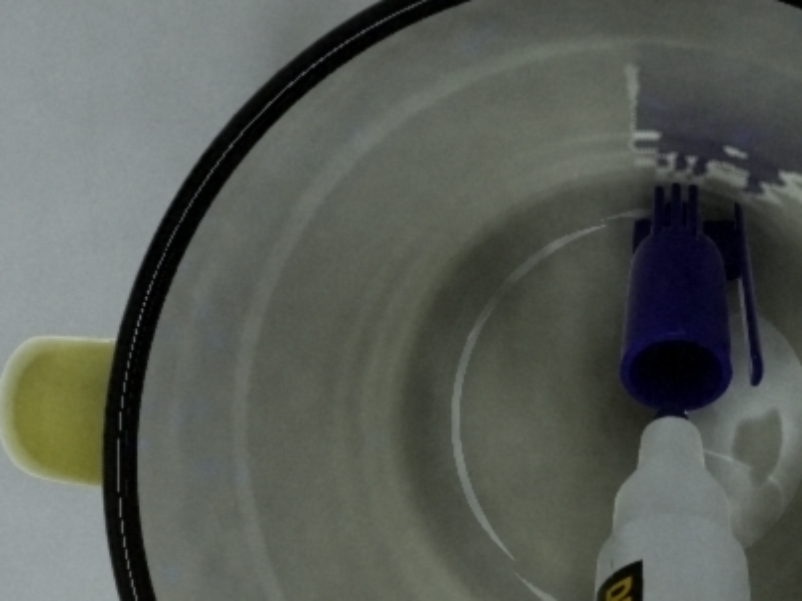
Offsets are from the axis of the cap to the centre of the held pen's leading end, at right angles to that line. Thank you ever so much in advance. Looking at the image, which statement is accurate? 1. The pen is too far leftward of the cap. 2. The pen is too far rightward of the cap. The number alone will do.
1
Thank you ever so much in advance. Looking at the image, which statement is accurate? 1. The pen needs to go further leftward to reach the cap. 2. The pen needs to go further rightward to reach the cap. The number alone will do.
2
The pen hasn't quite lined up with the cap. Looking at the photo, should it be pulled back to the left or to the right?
It should be pulled back to the right.
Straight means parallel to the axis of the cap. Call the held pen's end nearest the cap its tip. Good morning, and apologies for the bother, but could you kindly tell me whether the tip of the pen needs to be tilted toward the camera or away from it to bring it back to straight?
Toward
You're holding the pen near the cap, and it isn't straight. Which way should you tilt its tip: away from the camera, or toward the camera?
toward
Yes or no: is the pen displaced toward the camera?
Yes
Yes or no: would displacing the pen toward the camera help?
No
